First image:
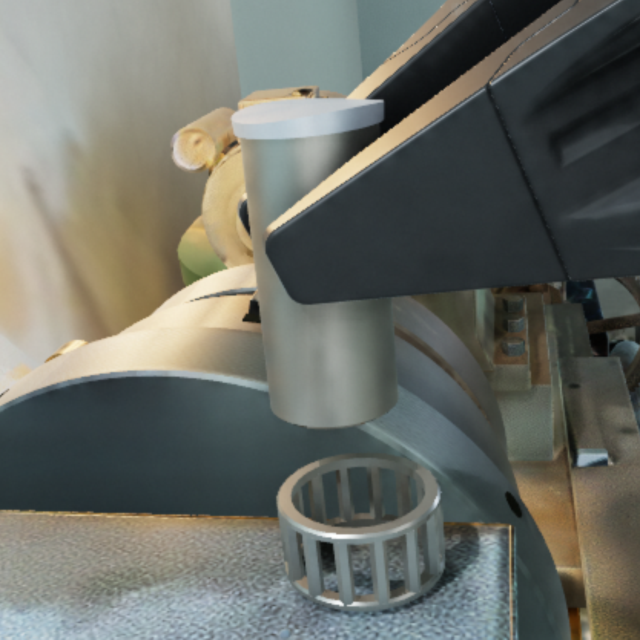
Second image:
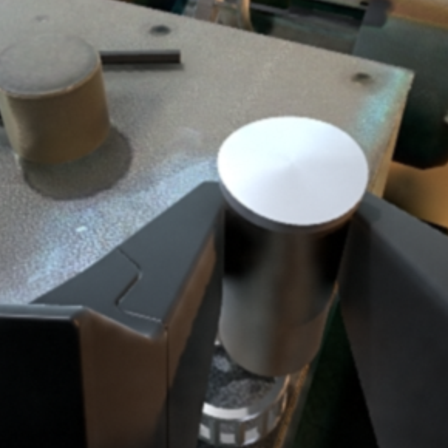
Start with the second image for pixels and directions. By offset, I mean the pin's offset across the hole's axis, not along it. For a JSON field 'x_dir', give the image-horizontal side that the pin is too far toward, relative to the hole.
right

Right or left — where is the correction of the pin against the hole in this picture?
Left

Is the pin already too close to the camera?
No
